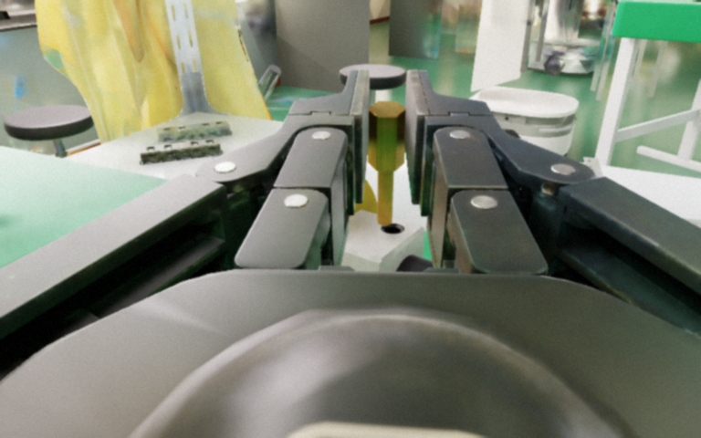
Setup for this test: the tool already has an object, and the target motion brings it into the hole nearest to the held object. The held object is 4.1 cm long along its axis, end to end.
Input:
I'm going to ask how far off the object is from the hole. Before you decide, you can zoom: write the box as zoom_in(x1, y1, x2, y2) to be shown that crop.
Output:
zoom_in(290, 90, 440, 240)
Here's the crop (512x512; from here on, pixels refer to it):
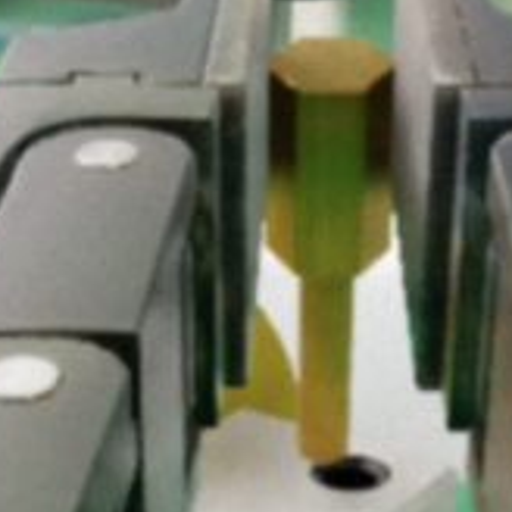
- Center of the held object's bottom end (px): [322, 453]
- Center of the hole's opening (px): [350, 472]
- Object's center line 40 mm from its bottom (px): [332, 72]
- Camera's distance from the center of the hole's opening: 18.0 cm
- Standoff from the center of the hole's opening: 3 mm
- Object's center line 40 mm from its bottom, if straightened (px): [329, 41]
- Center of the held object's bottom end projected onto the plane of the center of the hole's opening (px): [322, 484]
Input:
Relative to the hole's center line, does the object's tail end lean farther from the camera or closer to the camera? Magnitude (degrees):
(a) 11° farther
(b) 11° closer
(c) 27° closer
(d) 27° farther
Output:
b
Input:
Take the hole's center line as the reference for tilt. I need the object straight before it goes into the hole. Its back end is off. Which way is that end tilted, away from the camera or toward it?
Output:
Toward the camera.
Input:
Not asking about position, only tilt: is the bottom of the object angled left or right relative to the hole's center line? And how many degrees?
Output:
0°
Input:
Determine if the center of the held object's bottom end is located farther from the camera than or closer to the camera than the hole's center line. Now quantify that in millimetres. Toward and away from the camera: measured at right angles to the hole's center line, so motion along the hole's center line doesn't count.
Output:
Closer, 3 mm
